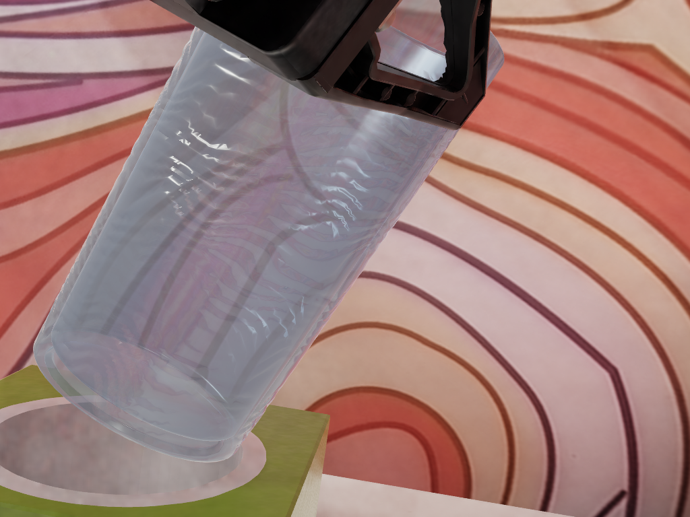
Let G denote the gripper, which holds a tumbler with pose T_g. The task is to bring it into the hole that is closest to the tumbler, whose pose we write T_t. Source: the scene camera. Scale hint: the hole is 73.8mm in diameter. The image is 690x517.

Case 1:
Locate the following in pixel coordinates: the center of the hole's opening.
(120,441)
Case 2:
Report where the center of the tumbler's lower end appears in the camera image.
(137,397)
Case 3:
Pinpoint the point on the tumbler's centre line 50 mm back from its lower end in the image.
(222,255)
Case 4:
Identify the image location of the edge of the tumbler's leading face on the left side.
(32,347)
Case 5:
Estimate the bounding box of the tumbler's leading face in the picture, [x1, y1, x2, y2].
[30, 336, 235, 465]
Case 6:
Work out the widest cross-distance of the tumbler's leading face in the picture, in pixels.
228 px
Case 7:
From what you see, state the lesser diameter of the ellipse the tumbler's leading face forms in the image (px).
79 px
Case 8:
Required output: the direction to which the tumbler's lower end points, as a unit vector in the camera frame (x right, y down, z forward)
[-0.52, 0.85, 0.07]
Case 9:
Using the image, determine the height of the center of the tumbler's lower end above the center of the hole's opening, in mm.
14.0 mm
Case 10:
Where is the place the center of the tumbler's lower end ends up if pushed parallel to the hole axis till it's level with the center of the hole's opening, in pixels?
(132,442)
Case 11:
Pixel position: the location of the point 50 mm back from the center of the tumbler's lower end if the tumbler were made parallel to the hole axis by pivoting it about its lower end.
(156,232)
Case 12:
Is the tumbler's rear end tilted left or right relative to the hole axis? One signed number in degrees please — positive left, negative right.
-23
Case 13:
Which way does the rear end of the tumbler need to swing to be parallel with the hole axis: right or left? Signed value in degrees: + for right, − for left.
-23
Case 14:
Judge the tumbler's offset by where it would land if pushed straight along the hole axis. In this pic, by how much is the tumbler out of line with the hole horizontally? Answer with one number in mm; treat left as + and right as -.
-3.6 mm
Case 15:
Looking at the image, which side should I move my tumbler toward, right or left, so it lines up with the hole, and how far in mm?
Left, 3.6 mm
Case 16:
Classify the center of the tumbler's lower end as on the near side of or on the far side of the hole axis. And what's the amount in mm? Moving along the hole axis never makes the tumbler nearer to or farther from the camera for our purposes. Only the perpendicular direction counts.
Far side, 0.3 mm
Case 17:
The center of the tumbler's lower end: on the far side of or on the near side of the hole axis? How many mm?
Far side, 0.3 mm
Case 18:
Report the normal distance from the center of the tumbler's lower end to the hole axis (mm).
3.6 mm
